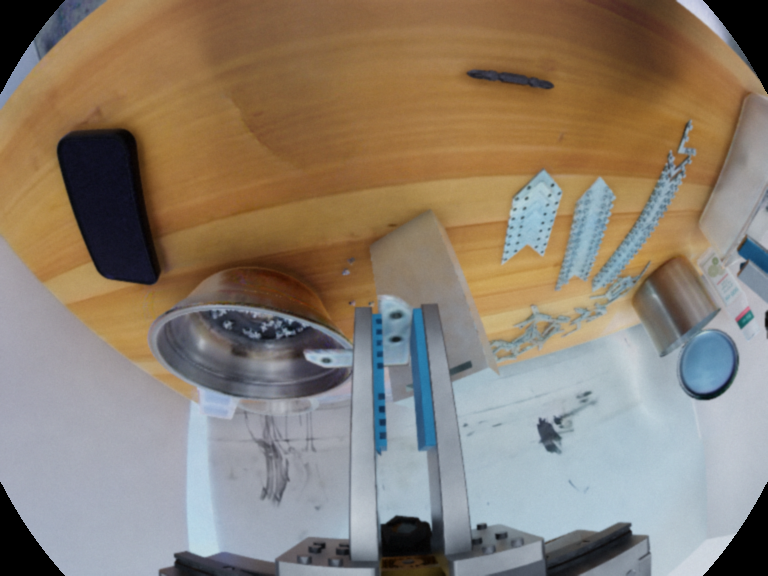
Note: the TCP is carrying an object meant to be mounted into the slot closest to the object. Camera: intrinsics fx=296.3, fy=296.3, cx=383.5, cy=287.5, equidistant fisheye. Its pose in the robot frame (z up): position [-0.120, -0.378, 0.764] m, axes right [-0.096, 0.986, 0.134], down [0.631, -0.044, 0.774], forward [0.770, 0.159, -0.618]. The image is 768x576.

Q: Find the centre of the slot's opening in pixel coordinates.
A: [437, 377]

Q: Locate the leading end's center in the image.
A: [409, 364]

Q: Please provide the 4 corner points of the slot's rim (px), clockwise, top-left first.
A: [405, 385], [470, 360], [472, 367], [406, 392]

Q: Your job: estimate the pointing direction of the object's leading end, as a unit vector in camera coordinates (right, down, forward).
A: [0.72, 0.47, 0.52]

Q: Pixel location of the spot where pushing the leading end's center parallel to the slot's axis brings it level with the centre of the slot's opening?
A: [440, 379]

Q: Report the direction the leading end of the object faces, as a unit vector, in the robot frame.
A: [0.62, 0.77, 0.14]

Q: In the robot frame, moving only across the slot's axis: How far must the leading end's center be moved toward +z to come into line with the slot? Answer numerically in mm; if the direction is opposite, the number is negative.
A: -1.8

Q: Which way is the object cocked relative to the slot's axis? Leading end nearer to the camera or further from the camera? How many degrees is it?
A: Nearer, 13 degrees

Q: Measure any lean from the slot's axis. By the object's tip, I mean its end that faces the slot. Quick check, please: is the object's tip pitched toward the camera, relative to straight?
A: Yes

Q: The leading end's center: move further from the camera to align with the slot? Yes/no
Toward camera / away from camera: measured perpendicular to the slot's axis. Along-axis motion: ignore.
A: Yes

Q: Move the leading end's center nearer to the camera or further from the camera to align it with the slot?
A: Further
